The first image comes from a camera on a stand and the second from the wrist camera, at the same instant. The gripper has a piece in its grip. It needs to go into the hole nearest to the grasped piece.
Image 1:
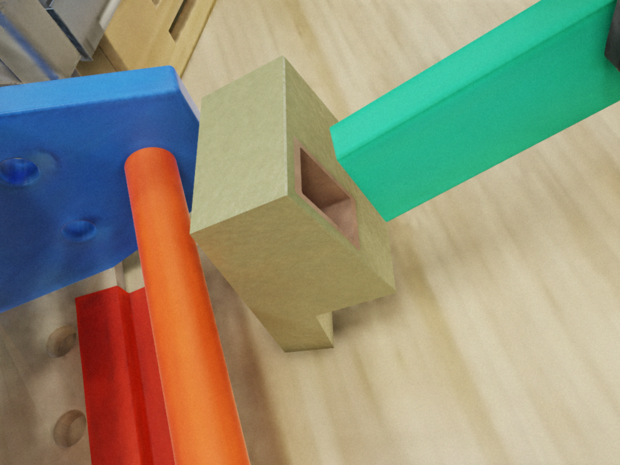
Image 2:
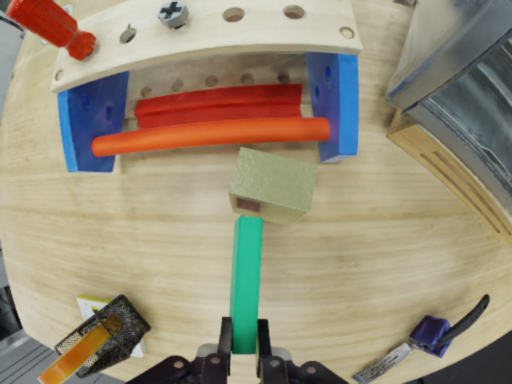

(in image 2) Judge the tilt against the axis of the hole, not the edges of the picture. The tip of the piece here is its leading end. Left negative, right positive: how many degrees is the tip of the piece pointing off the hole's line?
-10°

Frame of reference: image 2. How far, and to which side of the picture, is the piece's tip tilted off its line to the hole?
10° to the left

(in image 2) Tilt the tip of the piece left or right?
Right

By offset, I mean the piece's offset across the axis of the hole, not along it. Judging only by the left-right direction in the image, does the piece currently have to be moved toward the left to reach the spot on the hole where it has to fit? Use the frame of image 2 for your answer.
Yes

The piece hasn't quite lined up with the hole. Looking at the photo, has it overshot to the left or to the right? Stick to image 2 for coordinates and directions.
It has overshot to the right.
